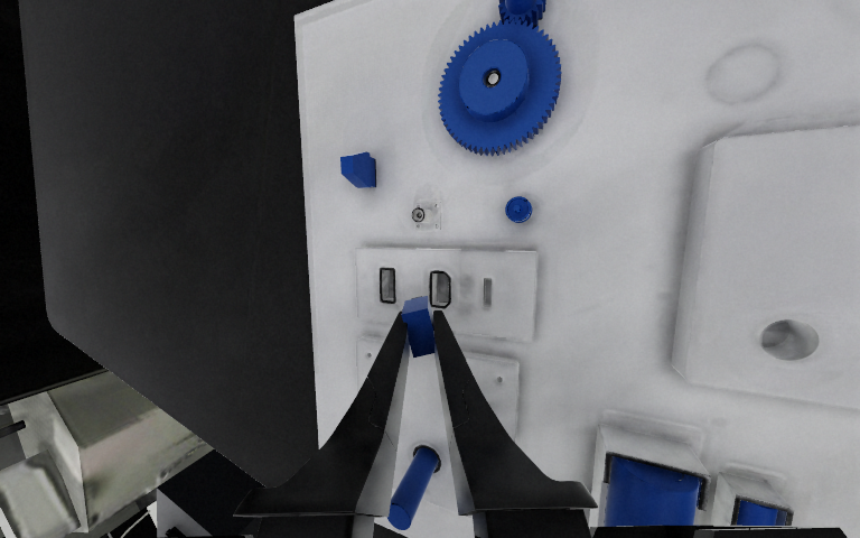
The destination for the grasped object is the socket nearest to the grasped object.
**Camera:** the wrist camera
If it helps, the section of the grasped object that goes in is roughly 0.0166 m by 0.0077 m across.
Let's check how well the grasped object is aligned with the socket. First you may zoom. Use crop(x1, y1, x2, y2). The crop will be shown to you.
crop(330, 230, 450, 350)
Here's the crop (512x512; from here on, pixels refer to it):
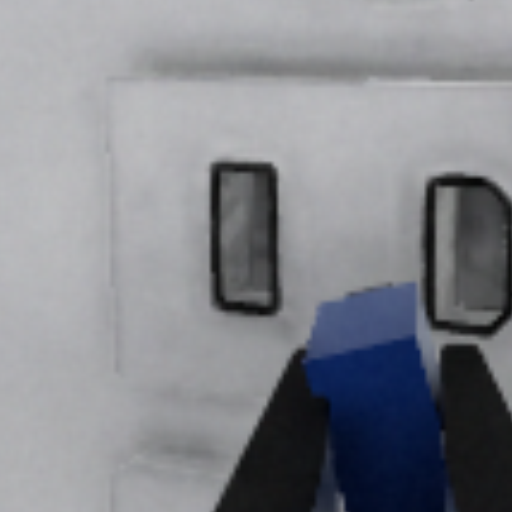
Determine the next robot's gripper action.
Swing the grasped object's rear end 21° left and 5° up in the image, pivoting on its leading end. Twist it 13° clockwise, as seen from its rear end. Shift the grasped object 6.4 mm up in the image. Then push it straight in.
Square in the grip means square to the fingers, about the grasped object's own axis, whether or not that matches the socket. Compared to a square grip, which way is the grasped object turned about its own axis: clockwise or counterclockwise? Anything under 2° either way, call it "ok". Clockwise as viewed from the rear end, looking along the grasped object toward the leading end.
counterclockwise
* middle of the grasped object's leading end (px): (391, 348)
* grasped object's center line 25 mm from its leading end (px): (385, 436)
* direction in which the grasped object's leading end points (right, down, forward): [0.00, -0.21, 0.98]
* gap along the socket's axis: 26.5 mm
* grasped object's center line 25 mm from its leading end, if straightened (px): (298, 411)
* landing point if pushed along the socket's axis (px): (463, 299)
